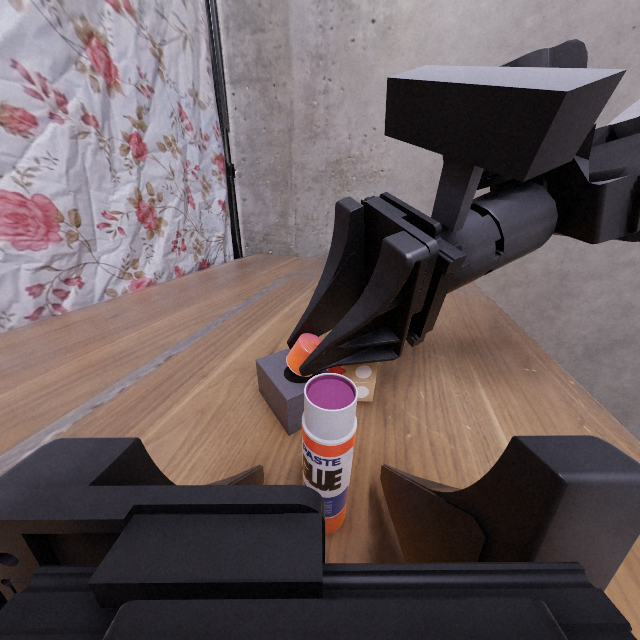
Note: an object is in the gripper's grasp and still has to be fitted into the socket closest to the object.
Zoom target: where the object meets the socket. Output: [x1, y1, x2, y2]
[250, 320, 350, 420]
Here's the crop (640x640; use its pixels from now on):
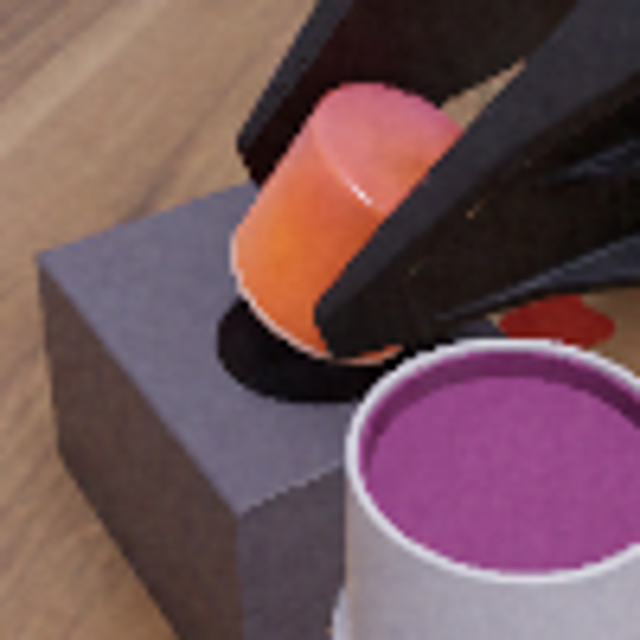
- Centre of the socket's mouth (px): (321, 334)
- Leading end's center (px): (323, 281)
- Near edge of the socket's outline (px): (322, 405)
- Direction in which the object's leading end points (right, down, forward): [-0.49, 0.73, 0.48]
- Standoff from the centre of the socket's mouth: 8.3 mm
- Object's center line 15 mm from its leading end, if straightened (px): (322, 188)
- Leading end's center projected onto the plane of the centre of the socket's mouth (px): (324, 330)

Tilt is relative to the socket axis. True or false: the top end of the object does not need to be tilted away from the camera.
False

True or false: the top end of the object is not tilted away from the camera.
True

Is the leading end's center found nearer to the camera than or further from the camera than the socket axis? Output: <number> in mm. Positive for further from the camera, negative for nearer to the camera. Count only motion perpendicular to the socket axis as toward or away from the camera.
0.7

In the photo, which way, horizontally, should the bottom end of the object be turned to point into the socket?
Right
